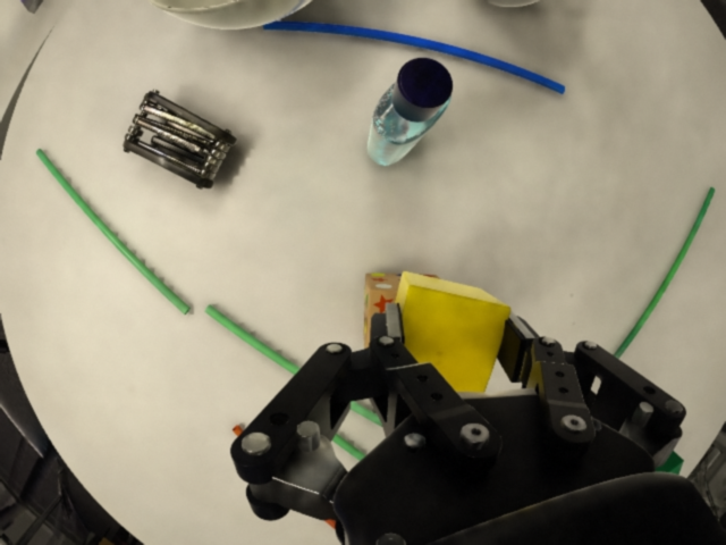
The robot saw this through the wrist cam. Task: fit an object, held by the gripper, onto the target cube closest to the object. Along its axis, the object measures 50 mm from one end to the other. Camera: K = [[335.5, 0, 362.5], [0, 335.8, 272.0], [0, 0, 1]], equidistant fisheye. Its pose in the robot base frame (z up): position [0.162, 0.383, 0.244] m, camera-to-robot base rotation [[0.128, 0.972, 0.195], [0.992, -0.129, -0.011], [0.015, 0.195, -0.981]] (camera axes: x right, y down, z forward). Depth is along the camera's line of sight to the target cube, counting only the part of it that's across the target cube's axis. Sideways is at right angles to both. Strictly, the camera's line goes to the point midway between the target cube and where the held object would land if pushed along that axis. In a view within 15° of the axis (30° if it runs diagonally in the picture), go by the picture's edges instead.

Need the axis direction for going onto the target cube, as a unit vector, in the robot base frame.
[0.00, 0.00, -1.00]

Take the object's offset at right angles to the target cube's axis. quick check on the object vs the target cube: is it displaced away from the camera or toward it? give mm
toward the camera, 4 mm

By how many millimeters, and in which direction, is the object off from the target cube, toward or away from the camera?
4 mm toward the camera

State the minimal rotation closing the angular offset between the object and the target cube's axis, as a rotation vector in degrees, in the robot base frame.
[-3, 4, 0]

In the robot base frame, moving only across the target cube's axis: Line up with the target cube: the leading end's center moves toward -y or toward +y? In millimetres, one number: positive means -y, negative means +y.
+14

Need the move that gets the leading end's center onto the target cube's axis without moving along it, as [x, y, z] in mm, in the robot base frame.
[9.0, -13.7, 0.0]

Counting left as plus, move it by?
16 mm

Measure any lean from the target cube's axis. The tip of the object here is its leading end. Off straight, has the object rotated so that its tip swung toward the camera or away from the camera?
Away from the camera

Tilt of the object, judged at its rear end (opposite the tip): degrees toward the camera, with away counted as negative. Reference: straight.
5°

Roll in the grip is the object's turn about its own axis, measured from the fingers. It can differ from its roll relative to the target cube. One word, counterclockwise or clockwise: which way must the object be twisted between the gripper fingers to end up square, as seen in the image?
counterclockwise

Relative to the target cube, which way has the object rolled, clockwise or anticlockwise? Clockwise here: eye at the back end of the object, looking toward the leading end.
clockwise

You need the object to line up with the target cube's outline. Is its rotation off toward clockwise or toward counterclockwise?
It's off toward clockwise.

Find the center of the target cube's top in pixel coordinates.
(410, 334)

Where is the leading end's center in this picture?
(432, 319)

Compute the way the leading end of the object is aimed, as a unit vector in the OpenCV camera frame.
[0.05, -0.14, 0.99]

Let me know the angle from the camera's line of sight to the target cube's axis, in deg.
23°

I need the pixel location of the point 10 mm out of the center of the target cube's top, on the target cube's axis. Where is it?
(412, 340)

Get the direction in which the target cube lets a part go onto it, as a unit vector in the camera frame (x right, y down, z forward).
[-0.01, -0.19, 0.98]

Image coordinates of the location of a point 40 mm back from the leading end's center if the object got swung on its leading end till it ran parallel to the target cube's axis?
(450, 346)

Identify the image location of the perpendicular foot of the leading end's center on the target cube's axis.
(411, 336)

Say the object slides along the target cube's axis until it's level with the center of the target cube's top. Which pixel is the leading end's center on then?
(431, 317)
